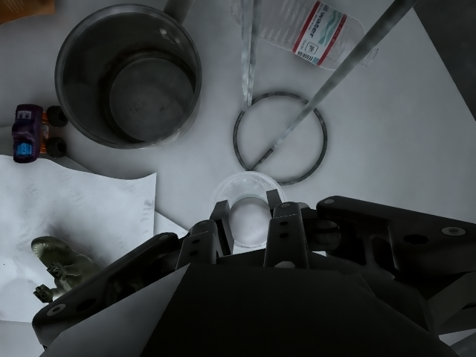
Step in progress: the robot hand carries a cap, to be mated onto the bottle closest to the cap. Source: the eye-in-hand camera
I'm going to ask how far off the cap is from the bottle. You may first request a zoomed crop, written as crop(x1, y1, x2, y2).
crop(190, 160, 290, 260)
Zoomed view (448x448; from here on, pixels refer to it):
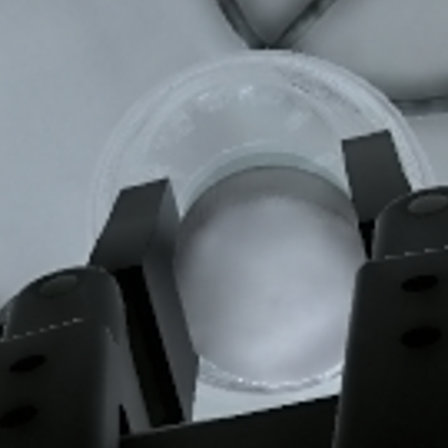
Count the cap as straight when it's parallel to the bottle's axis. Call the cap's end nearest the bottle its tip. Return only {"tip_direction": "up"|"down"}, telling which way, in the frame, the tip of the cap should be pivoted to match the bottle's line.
{"tip_direction": "down"}
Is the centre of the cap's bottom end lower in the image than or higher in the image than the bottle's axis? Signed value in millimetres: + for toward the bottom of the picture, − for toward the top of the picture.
0.4
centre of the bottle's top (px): [271, 248]
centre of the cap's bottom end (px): [273, 259]
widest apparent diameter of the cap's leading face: 201 px
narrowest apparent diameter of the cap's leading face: 184 px
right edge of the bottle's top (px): [369, 248]
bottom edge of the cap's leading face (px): [273, 350]
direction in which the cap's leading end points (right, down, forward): [0.03, -0.27, 0.96]
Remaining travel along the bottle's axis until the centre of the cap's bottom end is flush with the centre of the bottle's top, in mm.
Can't tell exactly when looking along the axis: probably 0 to 17 mm. A side view would settle it.
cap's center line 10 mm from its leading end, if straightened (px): [277, 269]
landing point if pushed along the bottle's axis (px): [270, 251]
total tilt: 18°
